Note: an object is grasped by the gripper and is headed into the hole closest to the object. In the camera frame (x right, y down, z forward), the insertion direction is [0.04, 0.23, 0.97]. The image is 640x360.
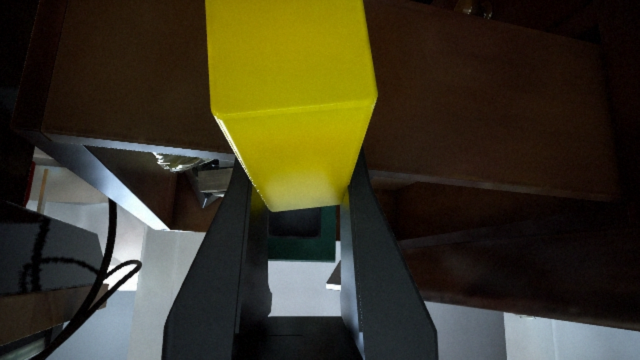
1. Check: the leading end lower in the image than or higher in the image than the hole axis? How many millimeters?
0.6 mm higher
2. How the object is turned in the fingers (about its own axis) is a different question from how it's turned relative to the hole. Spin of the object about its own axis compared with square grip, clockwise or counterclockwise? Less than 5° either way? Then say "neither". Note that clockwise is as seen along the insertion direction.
Counterclockwise
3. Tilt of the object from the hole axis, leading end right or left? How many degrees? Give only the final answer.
3° left
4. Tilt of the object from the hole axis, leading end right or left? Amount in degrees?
3° left
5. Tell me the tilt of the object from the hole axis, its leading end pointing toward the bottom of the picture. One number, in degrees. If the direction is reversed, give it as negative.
1
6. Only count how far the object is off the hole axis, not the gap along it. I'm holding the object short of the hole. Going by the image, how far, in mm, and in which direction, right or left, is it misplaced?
11.8 mm, right
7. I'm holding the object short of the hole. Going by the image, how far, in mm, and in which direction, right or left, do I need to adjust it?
11.8 mm, left
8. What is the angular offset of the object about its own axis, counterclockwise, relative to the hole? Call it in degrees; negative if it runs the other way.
8
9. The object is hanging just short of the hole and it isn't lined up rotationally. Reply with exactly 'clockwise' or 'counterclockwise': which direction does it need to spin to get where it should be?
clockwise
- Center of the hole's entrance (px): (294, 211)
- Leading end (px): (302, 172)
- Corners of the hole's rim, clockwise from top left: (270, 186), (319, 186), (318, 237), (267, 235)
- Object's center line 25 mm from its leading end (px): (300, 149)
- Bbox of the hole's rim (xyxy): [267, 186, 319, 237]
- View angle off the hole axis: 11°
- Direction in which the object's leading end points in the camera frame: [-0.02, 0.25, 0.97]
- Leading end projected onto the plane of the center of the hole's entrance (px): (314, 210)
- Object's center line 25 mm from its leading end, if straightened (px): (295, 151)
